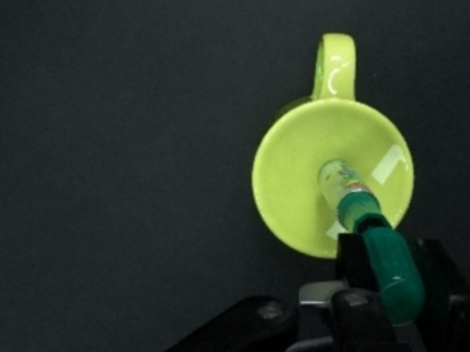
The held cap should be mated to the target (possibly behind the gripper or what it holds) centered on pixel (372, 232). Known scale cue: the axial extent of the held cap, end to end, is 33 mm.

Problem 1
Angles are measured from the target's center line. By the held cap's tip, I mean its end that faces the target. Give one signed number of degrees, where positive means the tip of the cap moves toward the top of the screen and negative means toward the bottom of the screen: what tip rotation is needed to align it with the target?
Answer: -7

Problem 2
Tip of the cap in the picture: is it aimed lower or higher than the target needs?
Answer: higher

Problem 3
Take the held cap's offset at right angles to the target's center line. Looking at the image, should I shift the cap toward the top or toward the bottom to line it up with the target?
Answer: Shift it toward the top of the image.

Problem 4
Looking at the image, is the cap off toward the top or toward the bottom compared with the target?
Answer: It's off toward the bottom of the image.

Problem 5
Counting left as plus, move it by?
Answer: 1.4 mm

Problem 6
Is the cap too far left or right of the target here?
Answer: right

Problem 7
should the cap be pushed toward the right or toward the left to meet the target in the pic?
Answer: toward the left
